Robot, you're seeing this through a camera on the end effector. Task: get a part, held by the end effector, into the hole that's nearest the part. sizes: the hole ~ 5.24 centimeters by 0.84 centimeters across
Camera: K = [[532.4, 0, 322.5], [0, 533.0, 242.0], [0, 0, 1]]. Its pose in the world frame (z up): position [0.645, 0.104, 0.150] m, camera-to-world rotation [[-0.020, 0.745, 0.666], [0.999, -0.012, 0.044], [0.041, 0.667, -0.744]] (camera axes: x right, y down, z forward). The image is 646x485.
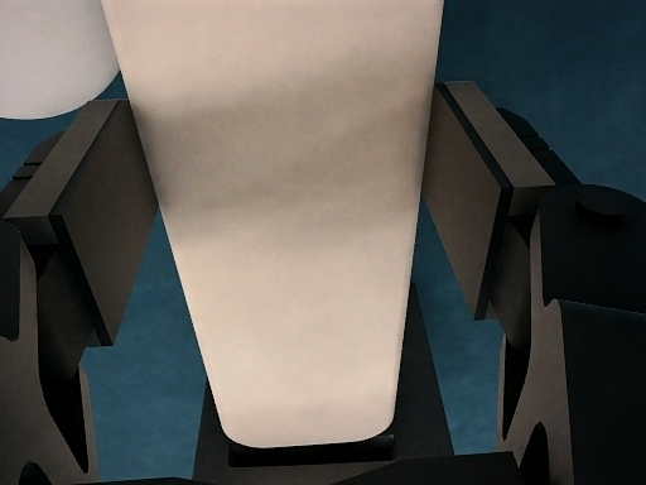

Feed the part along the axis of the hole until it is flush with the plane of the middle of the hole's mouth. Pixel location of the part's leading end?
(310, 442)

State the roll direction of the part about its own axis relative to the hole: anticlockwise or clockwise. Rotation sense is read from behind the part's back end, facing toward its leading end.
Anticlockwise

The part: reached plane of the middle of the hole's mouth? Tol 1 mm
No

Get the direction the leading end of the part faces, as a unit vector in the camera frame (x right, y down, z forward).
[0.02, 0.75, 0.66]

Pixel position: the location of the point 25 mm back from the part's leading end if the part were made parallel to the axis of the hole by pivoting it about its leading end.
(305, 392)

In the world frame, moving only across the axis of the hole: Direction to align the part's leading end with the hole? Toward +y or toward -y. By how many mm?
0.6 mm +y

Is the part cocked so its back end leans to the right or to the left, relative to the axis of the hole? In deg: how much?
0 deg

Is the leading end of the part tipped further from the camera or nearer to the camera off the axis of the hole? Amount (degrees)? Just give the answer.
1 deg nearer

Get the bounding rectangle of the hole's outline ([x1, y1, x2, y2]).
[226, 434, 398, 469]

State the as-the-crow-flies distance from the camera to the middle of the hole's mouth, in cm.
17.8 cm

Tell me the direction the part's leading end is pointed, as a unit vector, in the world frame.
[1.00, 0.04, 0.01]

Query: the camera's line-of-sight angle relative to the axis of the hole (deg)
27

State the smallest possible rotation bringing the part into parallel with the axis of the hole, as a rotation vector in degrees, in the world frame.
[0, 1, 0]

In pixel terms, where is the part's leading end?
(309, 437)

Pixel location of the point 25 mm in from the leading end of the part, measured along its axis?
(306, 391)

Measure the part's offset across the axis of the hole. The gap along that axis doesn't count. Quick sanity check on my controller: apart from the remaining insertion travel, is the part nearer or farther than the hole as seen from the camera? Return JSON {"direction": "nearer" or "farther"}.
{"direction": "farther"}

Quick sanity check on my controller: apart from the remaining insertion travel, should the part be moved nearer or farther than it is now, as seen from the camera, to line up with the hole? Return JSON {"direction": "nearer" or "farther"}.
{"direction": "nearer"}

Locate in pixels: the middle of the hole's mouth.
(312, 451)

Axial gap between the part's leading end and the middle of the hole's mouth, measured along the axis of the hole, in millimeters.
3.2 mm

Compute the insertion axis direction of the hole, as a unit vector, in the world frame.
[1.00, 0.05, 0.00]
